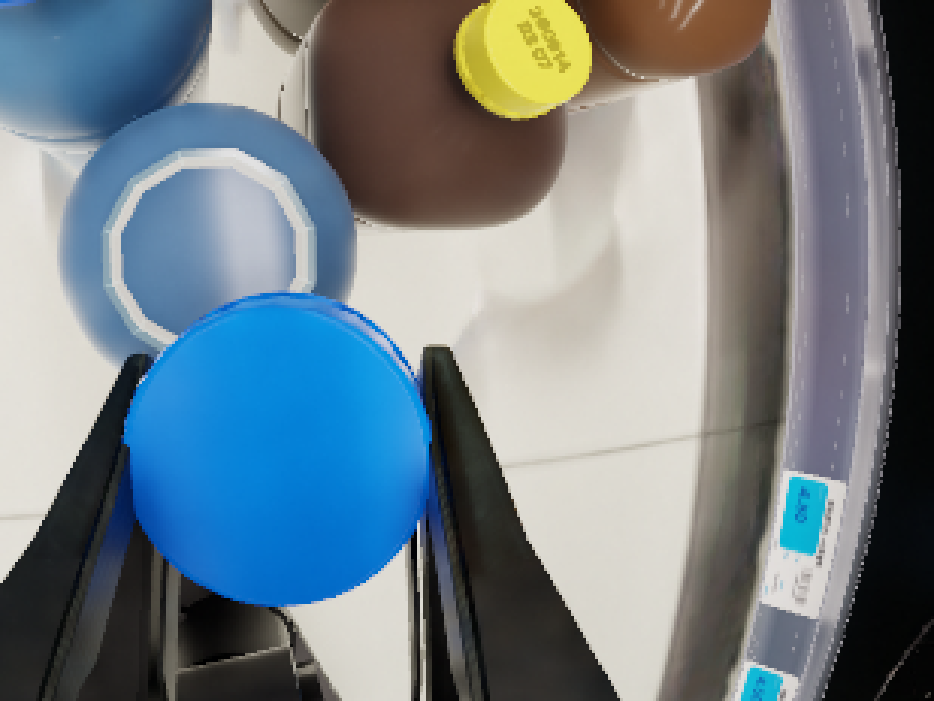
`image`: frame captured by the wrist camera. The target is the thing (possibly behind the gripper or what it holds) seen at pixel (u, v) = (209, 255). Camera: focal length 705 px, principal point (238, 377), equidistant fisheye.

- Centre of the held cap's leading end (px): (285, 433)
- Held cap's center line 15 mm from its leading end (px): (277, 458)
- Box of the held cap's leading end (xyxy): [148, 291, 426, 563]
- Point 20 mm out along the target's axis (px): (210, 258)
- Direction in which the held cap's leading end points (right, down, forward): [0.14, -0.15, 0.98]

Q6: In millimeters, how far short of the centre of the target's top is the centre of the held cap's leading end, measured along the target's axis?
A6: Unclear when looking along the axis: probably 4 to 17 mm. A look from the side would help.
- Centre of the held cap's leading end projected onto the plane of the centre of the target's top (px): (276, 413)

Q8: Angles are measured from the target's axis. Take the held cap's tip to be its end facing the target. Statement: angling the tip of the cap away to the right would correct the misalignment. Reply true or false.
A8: false

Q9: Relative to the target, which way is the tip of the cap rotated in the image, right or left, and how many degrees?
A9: Right, 11 degrees

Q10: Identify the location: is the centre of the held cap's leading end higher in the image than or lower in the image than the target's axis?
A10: Lower

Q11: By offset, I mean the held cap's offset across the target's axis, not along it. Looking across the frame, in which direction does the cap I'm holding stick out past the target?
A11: To the right.

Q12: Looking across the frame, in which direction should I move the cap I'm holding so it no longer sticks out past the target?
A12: To the left.
